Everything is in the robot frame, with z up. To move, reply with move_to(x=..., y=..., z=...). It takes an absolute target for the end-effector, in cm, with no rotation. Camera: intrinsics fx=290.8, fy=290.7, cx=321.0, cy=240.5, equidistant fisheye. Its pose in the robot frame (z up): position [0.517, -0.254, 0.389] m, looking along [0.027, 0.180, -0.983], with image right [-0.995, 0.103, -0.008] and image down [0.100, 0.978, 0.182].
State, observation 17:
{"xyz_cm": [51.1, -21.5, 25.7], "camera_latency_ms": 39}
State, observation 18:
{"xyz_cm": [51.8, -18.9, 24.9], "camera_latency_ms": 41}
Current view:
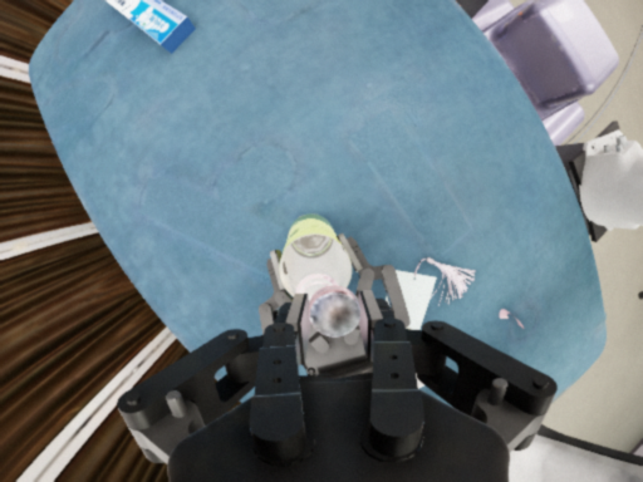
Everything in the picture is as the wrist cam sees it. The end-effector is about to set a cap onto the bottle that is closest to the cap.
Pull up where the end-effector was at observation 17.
[51.1, -21.5, 25.7]
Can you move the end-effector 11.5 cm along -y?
move_to(x=51.8, y=-30.4, z=24.9)
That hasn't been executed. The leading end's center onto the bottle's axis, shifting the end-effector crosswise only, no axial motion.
move_to(x=52.7, y=-18.4, z=24.9)
